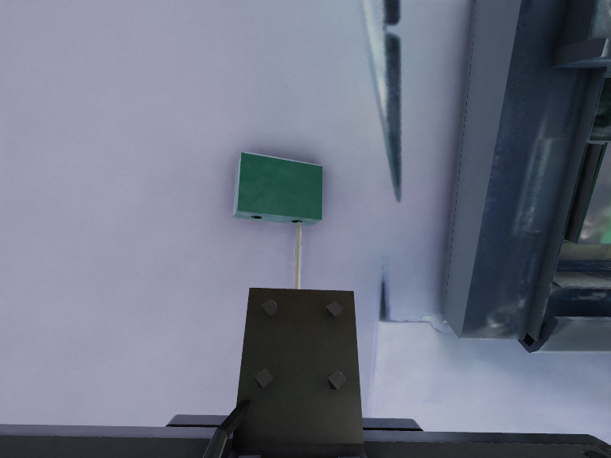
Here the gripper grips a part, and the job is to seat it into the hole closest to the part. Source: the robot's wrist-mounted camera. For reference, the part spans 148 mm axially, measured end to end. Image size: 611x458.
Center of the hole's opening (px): [296, 221]
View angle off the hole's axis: 76°

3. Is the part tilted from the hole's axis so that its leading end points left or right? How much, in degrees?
0°

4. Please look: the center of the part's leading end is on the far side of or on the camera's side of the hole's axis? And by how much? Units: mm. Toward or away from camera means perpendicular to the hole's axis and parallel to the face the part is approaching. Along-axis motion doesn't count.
Hard to tell from this view: somewhere between 7 mm to the camera's side and 4 mm to the far side. A closer look or another angle would help.
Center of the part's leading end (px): [298, 222]
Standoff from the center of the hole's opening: 1 mm
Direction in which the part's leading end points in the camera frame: [0.02, -0.91, 0.42]
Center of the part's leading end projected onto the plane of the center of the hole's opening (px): [298, 220]
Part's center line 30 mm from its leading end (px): [297, 271]

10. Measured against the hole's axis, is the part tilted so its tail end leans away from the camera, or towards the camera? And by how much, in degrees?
Towards, 13°

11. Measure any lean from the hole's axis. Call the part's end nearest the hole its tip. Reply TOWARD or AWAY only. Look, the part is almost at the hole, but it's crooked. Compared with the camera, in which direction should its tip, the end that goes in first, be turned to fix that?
TOWARD
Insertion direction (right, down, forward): [0.02, -0.98, 0.21]
